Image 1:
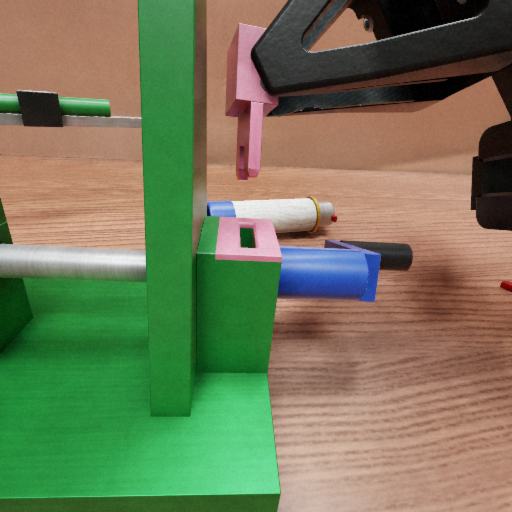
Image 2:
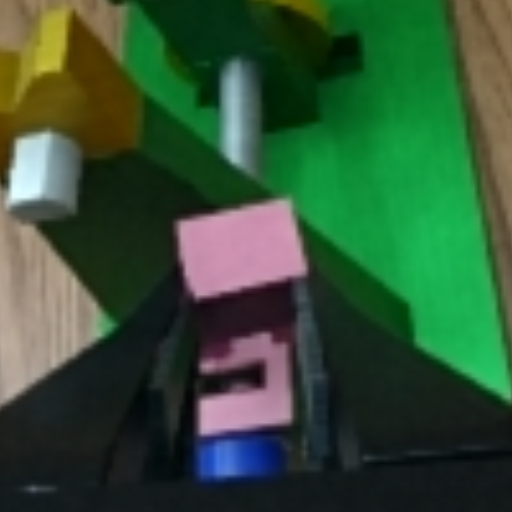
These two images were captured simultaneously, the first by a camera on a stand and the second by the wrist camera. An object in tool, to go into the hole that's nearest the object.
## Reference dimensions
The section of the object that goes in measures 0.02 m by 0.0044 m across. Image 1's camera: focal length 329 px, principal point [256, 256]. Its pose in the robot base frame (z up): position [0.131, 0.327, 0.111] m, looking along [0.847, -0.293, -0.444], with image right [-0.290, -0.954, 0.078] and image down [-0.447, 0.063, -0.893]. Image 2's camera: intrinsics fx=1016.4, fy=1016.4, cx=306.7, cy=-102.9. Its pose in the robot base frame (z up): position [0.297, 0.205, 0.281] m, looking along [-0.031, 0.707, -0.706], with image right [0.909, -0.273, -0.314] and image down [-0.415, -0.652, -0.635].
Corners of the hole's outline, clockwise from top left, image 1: [239, 222], [254, 223], [257, 247], [239, 246]
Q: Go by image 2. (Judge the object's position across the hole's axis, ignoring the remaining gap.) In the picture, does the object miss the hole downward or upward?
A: It misses upward in the picture.
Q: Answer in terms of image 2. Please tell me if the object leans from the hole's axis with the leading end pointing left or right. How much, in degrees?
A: 18.4 degrees left
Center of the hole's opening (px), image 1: [247, 234]
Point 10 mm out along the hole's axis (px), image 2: [200, 367]
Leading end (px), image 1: [246, 179]
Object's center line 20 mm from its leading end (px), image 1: [249, 120]
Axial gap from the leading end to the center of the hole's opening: 15.5 mm
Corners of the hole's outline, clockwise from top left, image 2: [174, 375], [264, 360], [265, 388], [173, 403]
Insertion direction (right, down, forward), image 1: [-0.08, 0.89, 0.44]
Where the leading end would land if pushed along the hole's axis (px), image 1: [244, 220]
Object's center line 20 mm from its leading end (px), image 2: [247, 305]
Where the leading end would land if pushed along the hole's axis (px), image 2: [277, 367]
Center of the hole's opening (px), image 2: [219, 381]
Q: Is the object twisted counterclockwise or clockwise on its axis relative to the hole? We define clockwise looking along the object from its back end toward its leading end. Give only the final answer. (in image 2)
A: Counterclockwise
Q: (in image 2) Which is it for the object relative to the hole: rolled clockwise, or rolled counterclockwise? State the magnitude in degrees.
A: 10.5 degrees counterclockwise
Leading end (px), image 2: [251, 344]
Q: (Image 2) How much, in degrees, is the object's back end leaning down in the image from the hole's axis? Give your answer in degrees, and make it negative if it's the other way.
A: -1.3
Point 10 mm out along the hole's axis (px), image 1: [249, 205]
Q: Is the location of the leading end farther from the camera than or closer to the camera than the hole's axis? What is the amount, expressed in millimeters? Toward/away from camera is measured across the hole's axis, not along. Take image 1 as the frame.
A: 13.2 mm farther
